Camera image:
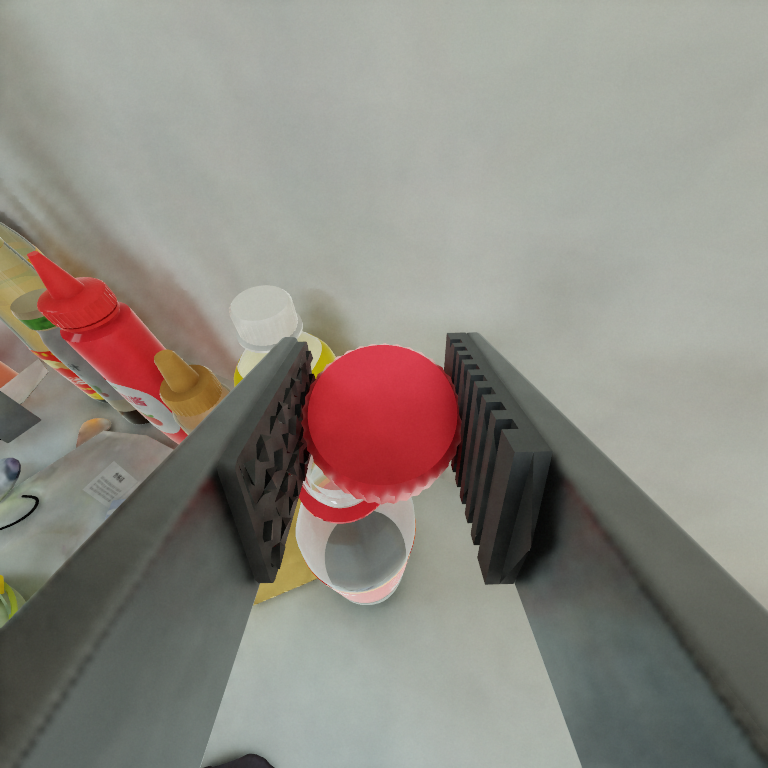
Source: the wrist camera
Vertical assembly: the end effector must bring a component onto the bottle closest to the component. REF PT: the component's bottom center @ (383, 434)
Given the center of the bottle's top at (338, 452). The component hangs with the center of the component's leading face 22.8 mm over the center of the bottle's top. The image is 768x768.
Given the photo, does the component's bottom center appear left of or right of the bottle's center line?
Right
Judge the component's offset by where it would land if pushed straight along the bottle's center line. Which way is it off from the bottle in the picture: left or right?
Right
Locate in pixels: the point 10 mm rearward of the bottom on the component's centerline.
(382, 419)
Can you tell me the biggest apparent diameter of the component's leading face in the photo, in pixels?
134
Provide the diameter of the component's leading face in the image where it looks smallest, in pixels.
129
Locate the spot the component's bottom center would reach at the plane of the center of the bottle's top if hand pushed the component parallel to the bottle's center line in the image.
(383, 472)
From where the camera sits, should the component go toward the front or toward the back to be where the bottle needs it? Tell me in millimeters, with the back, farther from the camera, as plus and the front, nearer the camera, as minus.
+8 mm
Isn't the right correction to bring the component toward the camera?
No
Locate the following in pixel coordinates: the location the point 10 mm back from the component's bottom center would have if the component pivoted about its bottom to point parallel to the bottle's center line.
(383, 410)
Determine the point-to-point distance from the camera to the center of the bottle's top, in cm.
9.7 cm
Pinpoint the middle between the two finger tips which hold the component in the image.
(382, 384)
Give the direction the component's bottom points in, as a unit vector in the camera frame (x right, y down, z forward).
[0.01, 0.44, 0.90]
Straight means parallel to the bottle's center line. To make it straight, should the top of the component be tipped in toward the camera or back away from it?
It should be tipped 11 degrees back away from the camera.
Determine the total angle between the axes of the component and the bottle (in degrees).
11
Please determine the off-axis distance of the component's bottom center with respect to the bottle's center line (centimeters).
1.5
